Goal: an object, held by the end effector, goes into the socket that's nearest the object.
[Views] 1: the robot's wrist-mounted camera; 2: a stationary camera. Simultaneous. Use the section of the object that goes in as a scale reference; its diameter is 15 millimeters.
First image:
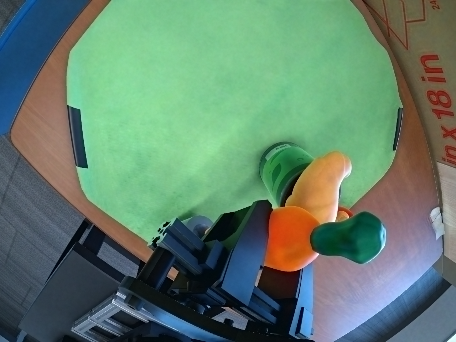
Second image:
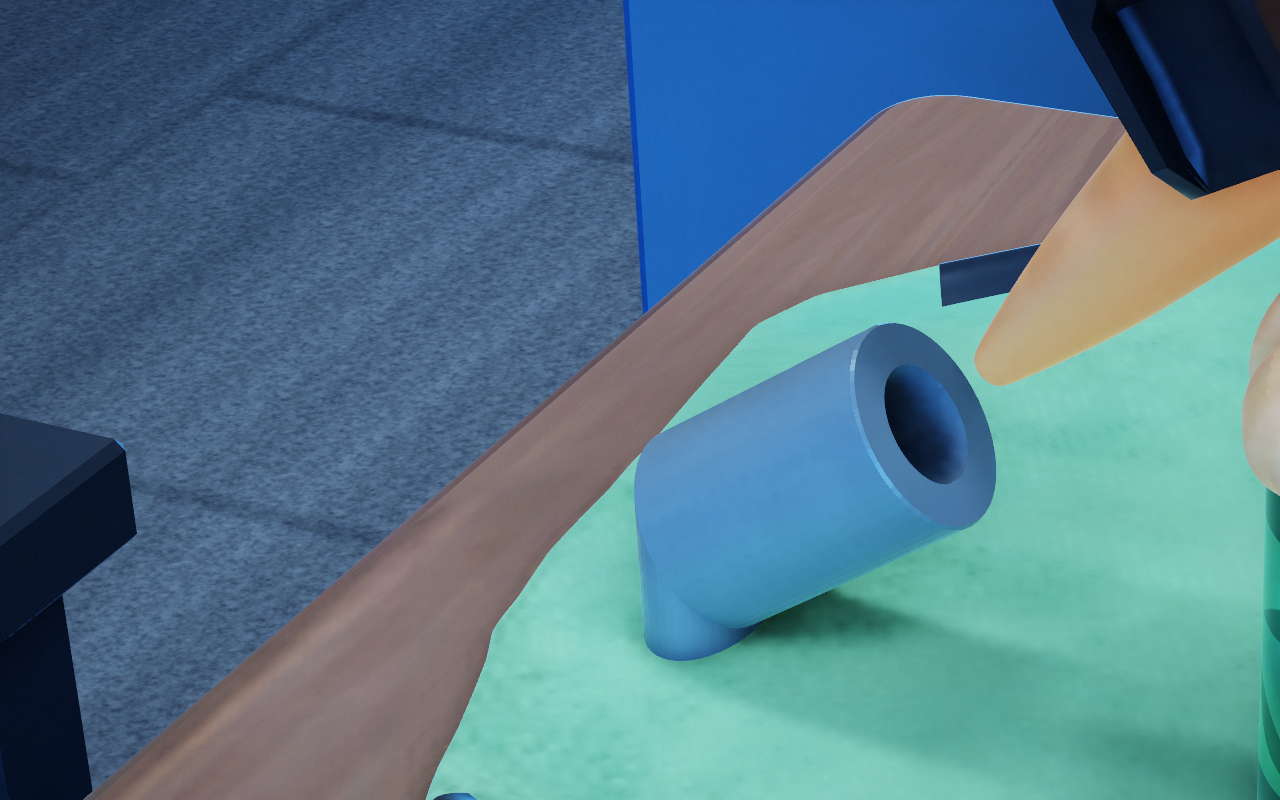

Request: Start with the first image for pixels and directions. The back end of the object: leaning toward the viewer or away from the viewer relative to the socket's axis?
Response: Toward
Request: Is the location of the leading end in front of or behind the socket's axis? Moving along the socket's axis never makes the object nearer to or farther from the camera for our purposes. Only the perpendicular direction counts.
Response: In front
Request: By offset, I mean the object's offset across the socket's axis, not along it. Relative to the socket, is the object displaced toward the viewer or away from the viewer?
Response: Toward the viewer
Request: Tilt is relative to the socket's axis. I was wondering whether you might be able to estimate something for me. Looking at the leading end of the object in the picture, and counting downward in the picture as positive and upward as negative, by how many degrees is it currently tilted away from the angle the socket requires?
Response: -8.0°
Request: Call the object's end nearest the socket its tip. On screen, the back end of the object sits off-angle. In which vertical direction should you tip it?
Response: Up
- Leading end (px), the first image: (207, 233)
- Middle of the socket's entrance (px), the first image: (202, 235)
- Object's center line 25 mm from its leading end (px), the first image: (226, 234)
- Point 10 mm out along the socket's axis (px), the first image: (210, 233)
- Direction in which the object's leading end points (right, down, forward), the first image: [-0.54, 0.21, 0.82]
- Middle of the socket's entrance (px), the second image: (926, 424)
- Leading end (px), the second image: (985, 372)
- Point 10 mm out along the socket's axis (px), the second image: (981, 398)
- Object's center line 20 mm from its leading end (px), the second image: (1080, 290)
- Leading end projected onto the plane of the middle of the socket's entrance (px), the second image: (923, 402)
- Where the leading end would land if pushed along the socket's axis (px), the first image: (199, 236)
